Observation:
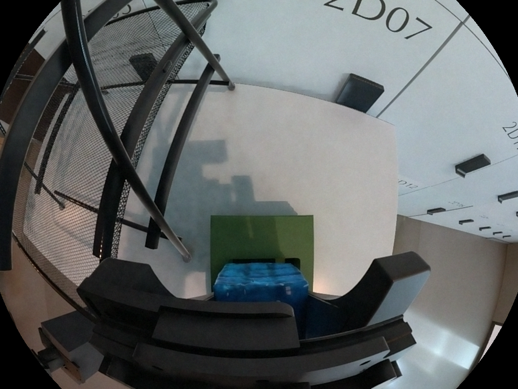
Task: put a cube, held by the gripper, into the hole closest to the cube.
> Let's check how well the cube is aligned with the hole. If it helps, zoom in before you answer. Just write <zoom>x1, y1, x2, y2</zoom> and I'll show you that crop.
<zoom>190, 230, 320, 360</zoom>
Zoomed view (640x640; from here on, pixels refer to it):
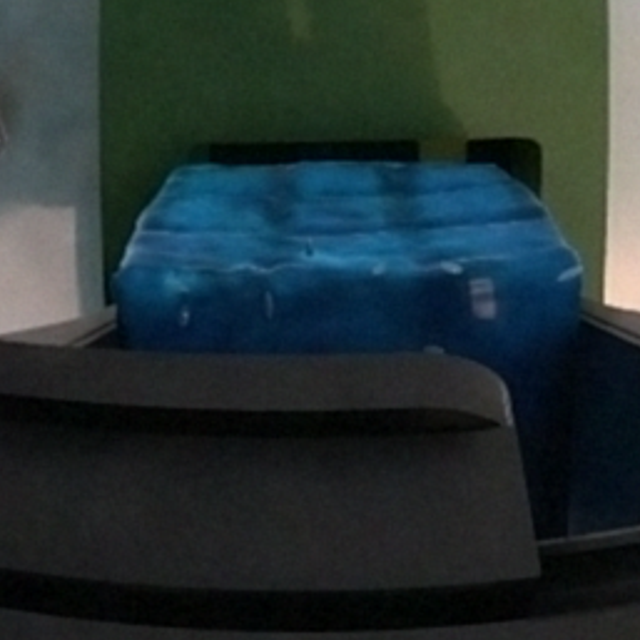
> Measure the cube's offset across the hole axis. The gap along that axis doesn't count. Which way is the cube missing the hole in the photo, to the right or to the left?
It's missing it to the left.
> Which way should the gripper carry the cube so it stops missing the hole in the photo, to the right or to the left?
It should carry it to the right.
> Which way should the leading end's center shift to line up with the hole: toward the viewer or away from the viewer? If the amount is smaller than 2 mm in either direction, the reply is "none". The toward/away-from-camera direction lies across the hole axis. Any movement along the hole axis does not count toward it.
none
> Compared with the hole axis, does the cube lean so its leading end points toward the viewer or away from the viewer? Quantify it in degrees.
Toward, 2°
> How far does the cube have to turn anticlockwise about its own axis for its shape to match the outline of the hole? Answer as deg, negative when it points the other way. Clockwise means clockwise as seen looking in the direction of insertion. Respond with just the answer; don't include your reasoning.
-1
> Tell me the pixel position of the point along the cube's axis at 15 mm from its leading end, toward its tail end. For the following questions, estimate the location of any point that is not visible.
(341,337)
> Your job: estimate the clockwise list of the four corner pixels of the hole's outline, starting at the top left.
(188,138), (542,135), (533,434), (196,440)
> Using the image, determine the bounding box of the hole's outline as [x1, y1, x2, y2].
[188, 135, 542, 440]
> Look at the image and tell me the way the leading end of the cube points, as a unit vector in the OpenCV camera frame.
[-0.02, 0.15, 0.99]
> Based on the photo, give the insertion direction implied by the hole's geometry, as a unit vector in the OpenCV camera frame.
[-0.01, 0.18, 0.98]
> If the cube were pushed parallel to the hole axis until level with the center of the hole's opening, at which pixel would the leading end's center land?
(339,302)
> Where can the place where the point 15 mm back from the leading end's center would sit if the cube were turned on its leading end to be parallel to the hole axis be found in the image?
(340,335)
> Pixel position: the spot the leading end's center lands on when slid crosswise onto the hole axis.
(366,305)
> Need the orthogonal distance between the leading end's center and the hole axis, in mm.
5 mm
